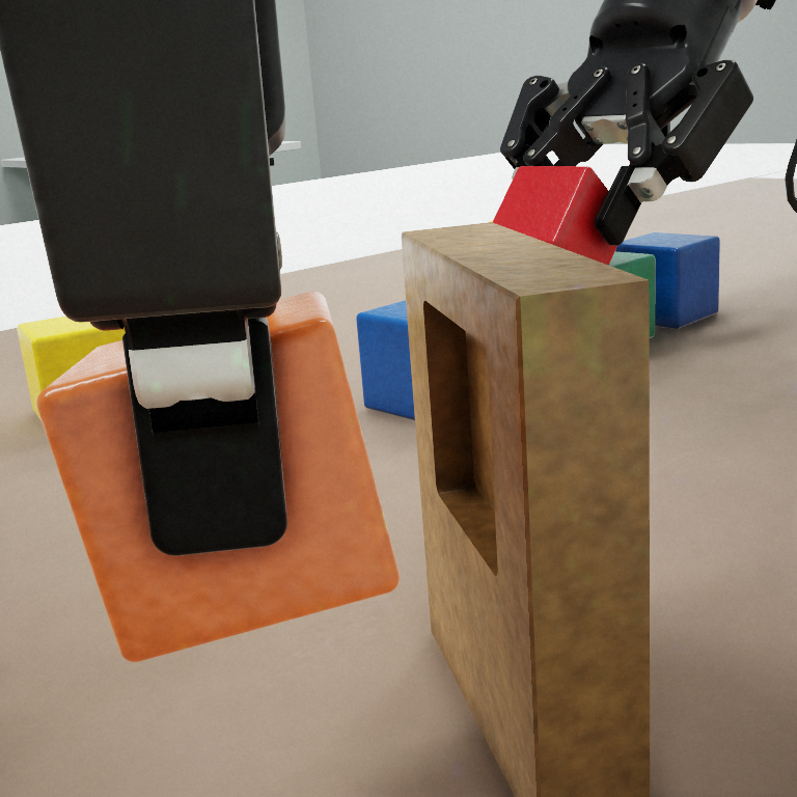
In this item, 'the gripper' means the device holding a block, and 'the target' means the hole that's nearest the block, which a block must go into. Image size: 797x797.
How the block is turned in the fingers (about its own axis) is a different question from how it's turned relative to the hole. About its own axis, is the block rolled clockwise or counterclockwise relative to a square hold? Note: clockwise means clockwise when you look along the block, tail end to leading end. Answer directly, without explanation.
Counterclockwise
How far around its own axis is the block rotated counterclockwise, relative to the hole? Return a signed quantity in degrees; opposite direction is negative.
6
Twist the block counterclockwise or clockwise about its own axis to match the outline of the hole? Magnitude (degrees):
6° clockwise
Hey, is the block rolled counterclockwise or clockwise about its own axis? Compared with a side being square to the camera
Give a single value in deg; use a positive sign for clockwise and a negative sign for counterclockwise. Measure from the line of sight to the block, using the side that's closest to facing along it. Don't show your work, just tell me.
14
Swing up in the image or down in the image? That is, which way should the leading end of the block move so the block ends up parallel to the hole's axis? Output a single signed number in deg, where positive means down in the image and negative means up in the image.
7
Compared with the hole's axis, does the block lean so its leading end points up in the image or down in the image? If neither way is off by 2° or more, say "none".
Up
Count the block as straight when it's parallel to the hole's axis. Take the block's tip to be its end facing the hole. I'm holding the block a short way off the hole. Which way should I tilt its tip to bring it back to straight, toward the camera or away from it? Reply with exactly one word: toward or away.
away
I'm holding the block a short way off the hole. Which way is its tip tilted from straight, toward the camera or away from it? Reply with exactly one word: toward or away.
toward
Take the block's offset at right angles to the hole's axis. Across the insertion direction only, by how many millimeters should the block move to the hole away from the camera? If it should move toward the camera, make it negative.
+34 mm
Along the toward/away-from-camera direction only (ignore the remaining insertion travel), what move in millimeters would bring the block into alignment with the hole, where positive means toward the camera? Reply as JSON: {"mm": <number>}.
{"mm": -34}
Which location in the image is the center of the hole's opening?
(457, 429)
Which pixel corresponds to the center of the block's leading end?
(359, 425)
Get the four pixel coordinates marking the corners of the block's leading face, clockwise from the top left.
(322, 288), (331, 317), (404, 591), (380, 504)
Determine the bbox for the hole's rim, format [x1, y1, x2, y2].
[422, 298, 498, 580]
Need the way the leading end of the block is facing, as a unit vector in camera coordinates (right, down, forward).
[0.97, -0.26, 0.05]
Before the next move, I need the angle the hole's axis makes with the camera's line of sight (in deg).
76
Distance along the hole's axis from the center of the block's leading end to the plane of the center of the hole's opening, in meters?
0.027 m
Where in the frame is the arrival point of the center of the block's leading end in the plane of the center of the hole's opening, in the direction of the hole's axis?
(497, 405)
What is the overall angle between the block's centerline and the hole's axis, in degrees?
11
